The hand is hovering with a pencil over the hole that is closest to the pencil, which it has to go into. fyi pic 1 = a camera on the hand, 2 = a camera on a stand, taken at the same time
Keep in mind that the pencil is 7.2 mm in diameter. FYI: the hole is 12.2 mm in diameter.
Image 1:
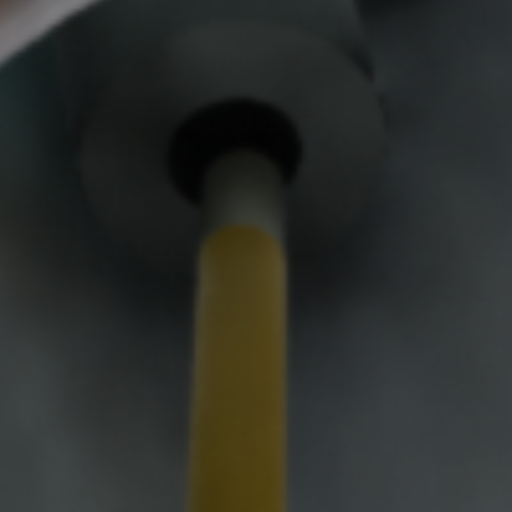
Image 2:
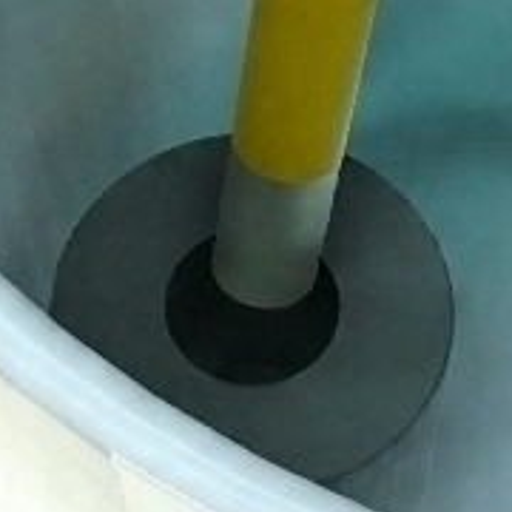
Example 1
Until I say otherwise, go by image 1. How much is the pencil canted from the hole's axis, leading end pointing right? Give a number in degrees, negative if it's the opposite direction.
7

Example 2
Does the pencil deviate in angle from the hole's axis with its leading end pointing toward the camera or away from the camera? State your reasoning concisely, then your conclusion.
If it were straight, the pencil would be seen about 38° from end-on
It's seen about 28° from end-on
Its tail end leans 38 - 28 = 10° toward the camera, so its leading end points away from the camera
=> Away

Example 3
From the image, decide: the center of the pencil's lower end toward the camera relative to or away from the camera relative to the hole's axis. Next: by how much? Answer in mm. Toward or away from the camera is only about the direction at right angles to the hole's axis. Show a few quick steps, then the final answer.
Image 1: leading end at (243, 176), hole at (234, 156)
Image 2: leading end at (260, 284), hole at (252, 305)
Let g be the gap along the axis, d the offset away from image 1's camera, and s the offset to the right in image 1
s ≈ 0.4 mm
In image 1 it looks 1.9 mm out along the axis: 0.61 g + 0.79 d = 1.9
In image 2 it looks 1.4 mm out along the axis: 0.44 g - 0.41 d - 0.8 s = 1.4
Solving: g = 3.6 mm, d = -0.4 mm
=> Toward, 0.4 mm
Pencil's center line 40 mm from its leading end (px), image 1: (238, 429)
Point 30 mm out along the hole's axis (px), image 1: (285, 382)
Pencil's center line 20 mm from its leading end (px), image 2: (298, 86)
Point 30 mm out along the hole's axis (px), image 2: (252, 77)
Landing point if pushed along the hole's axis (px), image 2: (260, 307)
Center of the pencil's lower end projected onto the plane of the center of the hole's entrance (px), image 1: (238, 151)
